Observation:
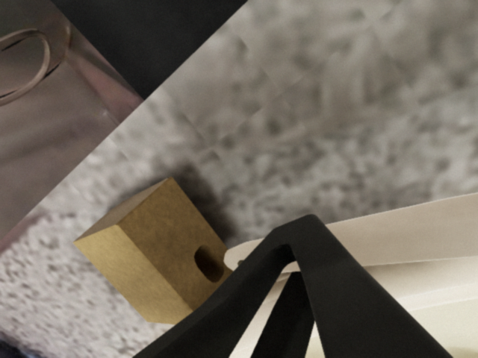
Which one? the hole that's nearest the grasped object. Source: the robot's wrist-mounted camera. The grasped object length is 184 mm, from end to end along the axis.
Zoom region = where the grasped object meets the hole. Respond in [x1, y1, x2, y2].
[160, 220, 260, 320]
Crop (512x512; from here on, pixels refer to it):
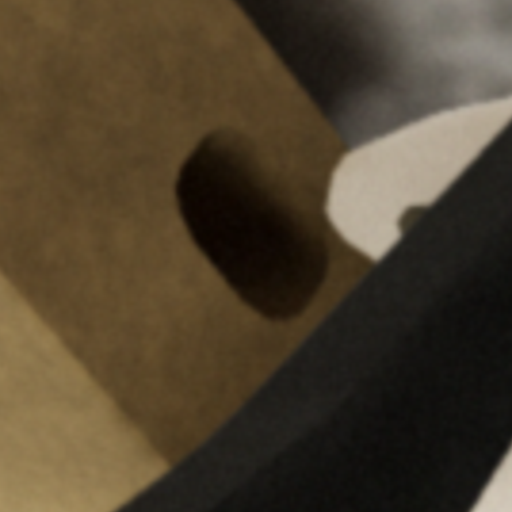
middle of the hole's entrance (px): (255, 223)
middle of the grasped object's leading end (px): (347, 214)
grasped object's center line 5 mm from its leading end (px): (396, 207)
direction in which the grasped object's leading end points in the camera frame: [-0.70, 0.28, 0.66]
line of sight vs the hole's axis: 38 degrees
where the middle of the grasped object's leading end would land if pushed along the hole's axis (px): (307, 220)

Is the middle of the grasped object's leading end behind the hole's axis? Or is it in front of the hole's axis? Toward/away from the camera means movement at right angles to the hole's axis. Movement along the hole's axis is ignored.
behind

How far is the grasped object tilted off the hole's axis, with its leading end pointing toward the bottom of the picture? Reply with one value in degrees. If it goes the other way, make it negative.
+1

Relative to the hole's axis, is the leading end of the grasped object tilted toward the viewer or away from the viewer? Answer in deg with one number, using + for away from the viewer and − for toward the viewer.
-1
